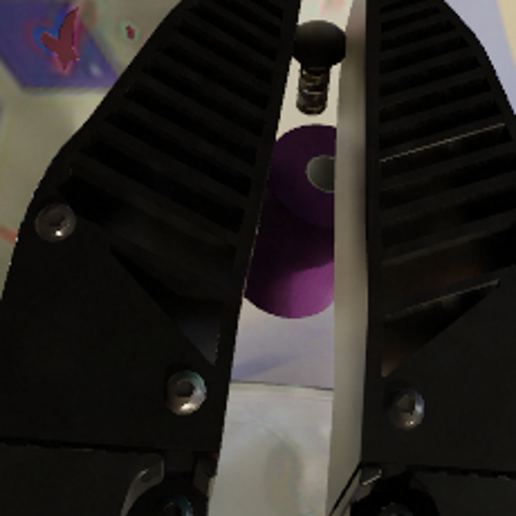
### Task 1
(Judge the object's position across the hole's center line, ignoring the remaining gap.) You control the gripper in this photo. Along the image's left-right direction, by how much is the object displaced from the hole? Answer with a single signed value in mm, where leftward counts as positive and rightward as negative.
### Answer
+5.9 mm
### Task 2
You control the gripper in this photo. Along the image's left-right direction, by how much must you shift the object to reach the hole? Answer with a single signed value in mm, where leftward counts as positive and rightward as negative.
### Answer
-5.9 mm
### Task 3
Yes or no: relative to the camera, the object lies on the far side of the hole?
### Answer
Yes
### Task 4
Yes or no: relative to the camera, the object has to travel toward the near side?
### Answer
Yes
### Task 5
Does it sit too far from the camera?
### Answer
Yes.
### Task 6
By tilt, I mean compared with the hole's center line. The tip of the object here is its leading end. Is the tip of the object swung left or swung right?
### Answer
It's swung right.
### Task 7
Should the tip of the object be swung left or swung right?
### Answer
It should be swung left.
